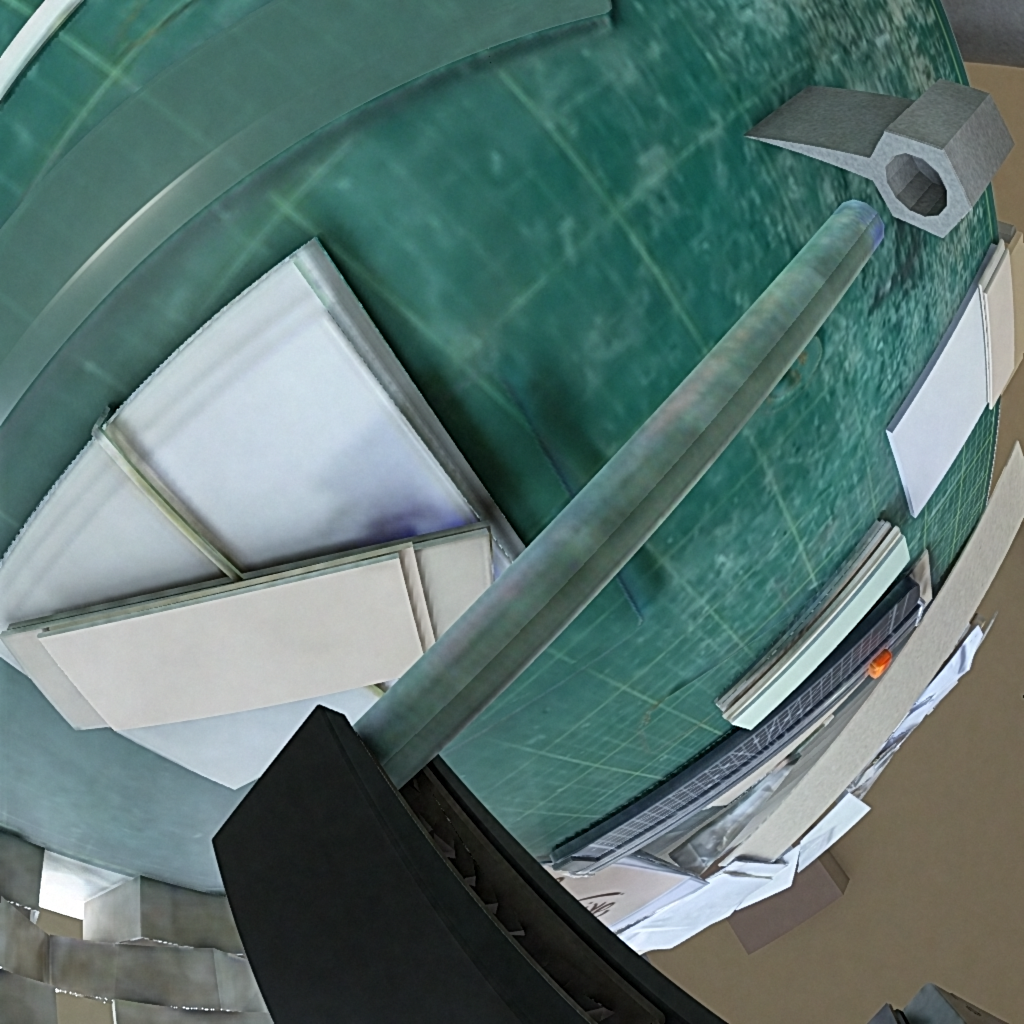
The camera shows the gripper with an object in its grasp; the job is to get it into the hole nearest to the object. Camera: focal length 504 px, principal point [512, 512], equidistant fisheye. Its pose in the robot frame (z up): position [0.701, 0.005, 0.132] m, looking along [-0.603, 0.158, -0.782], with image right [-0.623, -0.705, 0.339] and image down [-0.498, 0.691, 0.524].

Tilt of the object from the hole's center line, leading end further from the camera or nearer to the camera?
further

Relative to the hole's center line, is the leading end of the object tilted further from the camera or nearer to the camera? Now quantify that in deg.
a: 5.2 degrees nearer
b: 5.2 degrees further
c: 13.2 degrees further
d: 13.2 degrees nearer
c

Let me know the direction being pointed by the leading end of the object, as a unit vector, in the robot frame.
[-0.12, -0.97, -0.20]

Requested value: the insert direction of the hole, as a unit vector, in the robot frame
[0.00, -1.00, 0.00]

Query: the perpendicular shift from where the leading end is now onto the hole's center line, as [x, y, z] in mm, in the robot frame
[-5.7, 0.0, -1.5]

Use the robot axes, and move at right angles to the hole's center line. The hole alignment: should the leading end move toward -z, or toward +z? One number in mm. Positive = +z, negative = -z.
-1.5

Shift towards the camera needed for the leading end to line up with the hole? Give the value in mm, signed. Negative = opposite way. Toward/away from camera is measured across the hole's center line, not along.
-5.0

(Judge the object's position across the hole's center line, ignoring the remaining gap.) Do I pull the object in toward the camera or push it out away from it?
Push it out away from the camera, 5.0 mm.
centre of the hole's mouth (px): [916, 185]
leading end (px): [862, 220]
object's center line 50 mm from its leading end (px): [722, 394]
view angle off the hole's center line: 40.4 degrees
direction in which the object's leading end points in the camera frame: [0.69, -0.72, 0.08]
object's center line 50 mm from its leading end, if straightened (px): [686, 402]
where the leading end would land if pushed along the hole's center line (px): [916, 162]
